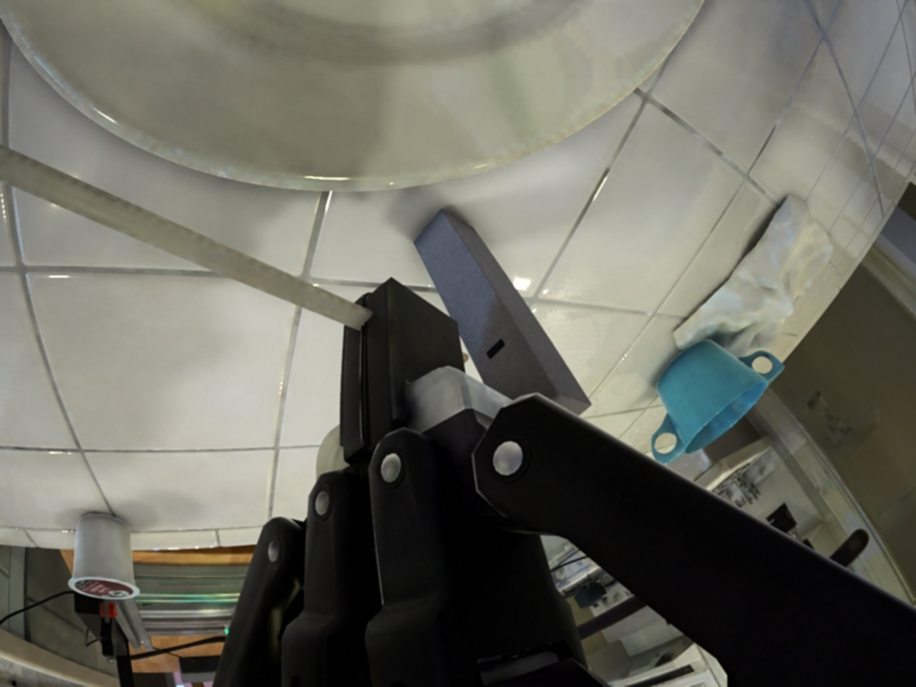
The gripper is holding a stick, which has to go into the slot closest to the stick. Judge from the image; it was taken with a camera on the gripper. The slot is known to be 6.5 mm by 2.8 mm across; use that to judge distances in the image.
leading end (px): (462, 362)
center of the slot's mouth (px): (495, 349)
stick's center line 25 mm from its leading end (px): (392, 333)
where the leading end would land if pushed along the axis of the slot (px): (494, 371)
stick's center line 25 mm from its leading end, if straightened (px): (383, 337)
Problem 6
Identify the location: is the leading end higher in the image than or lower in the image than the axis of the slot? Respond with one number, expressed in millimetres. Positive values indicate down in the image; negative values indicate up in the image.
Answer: 6.1
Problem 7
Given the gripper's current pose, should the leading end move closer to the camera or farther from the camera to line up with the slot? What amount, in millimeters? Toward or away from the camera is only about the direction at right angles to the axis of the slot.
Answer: 2.3 mm farther
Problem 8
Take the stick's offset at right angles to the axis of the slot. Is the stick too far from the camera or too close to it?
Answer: Too close to the camera, by 2.3 mm.
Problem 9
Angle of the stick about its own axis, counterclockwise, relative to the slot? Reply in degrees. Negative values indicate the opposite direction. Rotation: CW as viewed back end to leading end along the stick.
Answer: 2
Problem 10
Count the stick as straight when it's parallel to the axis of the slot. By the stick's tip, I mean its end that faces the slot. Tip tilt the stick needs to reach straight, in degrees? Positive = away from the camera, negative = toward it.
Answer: -5°
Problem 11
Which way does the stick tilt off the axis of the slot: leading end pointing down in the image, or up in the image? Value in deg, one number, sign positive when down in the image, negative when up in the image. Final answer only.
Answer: 3
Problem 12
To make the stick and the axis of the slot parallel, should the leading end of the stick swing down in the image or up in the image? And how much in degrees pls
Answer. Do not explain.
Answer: 3° up
